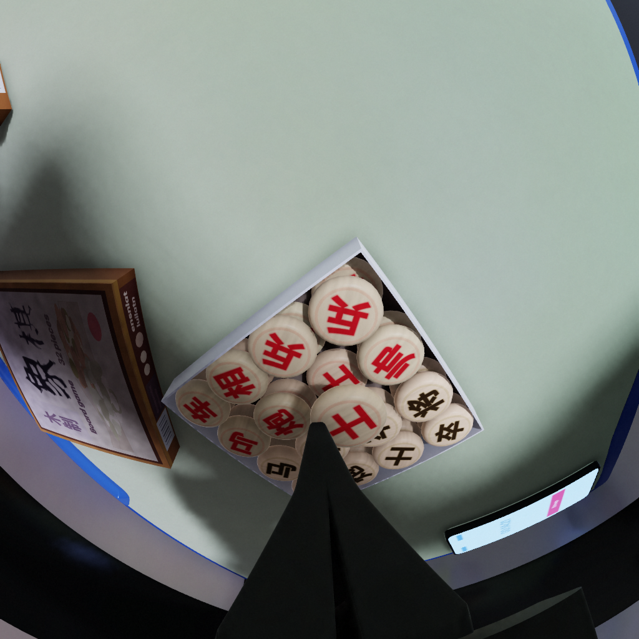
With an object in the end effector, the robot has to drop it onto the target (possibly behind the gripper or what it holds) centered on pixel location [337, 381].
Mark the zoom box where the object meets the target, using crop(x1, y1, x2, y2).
crop(250, 290, 430, 470)
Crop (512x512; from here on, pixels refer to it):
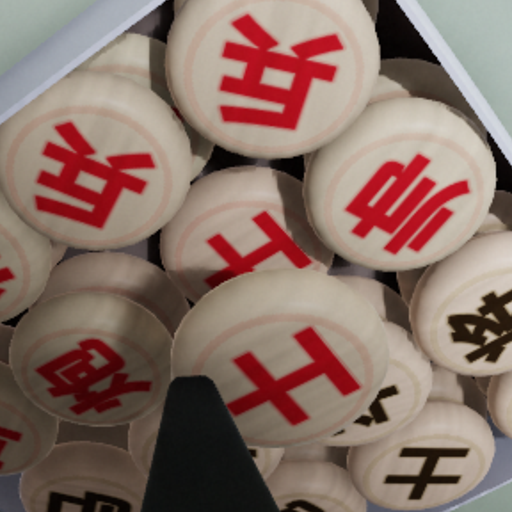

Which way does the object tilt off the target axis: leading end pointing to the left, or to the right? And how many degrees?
1° left

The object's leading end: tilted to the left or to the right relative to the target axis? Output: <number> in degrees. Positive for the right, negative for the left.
-1

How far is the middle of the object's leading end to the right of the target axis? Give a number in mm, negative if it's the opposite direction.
+3.4

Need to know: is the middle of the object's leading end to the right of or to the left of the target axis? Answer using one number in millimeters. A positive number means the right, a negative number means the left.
+3.4

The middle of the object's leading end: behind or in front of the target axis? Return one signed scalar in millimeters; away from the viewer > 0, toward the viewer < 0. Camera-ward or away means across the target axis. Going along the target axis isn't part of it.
-4.8

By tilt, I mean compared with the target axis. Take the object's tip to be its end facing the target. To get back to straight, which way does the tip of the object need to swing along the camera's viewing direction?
Toward the camera

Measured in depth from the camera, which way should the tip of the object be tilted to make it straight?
Toward the camera
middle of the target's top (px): (248, 260)
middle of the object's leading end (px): (277, 340)
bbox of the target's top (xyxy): [165, 192, 331, 321]
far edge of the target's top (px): (252, 321)
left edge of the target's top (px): (164, 265)
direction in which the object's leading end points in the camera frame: [0.00, -0.42, 0.91]
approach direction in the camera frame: [0.02, -0.47, 0.88]
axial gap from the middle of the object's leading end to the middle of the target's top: 22.4 mm
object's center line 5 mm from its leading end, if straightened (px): (279, 369)
